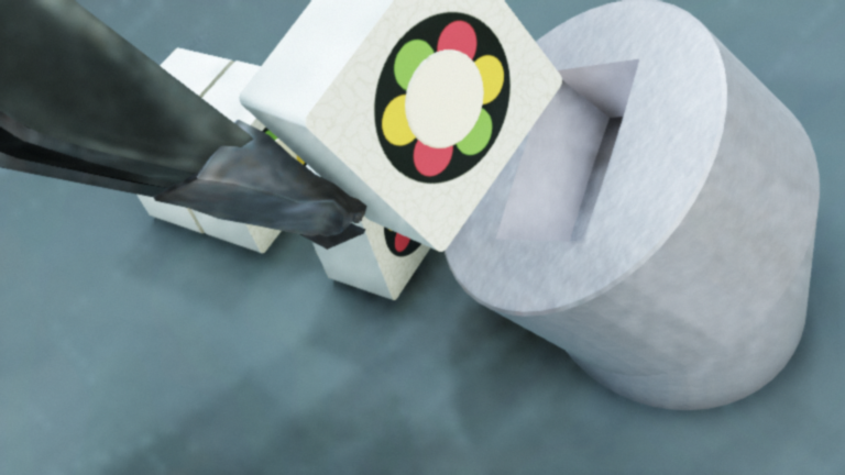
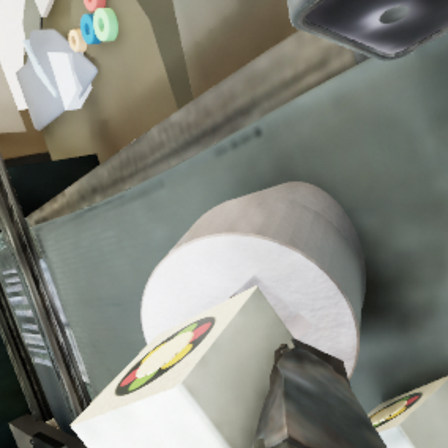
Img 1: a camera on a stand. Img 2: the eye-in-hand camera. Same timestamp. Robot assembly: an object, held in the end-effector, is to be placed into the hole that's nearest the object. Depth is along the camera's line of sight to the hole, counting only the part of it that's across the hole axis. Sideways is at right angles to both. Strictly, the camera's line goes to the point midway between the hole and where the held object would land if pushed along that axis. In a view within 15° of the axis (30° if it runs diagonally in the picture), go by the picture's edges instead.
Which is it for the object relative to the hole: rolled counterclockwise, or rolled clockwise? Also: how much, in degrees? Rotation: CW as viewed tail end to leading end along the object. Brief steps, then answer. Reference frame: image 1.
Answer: Across its leading end, its midline runs from [405, 238] to [524, 72]
Matched to the hole, that would run from [421, 242] to [507, 71]
So it's rolled about 13° clockwise
Answer: clockwise, 13°
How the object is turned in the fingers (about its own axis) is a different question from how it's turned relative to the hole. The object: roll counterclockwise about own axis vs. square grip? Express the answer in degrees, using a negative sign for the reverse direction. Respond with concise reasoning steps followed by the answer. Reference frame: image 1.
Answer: Across its leading end, its midline runs from [405, 238] to [524, 72]
Square in the fingers, that would run from [418, 242] to [509, 71]
So it's rolled about 11° clockwise
Answer: -11
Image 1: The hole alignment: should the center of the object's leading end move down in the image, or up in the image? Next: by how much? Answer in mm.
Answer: up, 11.8 mm
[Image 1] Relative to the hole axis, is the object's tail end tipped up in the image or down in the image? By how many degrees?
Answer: up, 11°
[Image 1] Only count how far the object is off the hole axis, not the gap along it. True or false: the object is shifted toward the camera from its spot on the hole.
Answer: True
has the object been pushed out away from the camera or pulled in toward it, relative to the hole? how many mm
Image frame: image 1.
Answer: pulled in toward the camera, 17.0 mm
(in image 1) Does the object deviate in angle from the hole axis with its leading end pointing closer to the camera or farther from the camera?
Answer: farther
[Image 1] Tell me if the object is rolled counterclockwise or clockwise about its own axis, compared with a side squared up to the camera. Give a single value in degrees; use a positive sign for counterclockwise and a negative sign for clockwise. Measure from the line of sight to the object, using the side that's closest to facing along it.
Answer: 19
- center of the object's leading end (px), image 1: [465, 153]
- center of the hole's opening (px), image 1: [566, 150]
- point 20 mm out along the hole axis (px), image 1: [505, 105]
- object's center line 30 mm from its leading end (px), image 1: [366, 45]
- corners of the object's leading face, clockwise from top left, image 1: [486, 64], [564, 80], [442, 255], [372, 223]
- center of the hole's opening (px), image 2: [242, 337]
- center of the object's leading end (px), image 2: [227, 344]
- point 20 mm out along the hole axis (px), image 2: [227, 373]
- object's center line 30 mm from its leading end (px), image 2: [167, 425]
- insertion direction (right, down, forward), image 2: [0.29, -0.46, 0.84]
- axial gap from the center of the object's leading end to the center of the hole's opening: 33.4 mm
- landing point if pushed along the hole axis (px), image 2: [254, 285]
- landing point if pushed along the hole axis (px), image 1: [577, 229]
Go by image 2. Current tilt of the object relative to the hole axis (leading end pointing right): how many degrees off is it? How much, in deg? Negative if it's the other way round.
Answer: 9
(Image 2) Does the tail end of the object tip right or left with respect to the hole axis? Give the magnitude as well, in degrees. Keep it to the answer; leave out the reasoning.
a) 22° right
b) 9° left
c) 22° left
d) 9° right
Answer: b
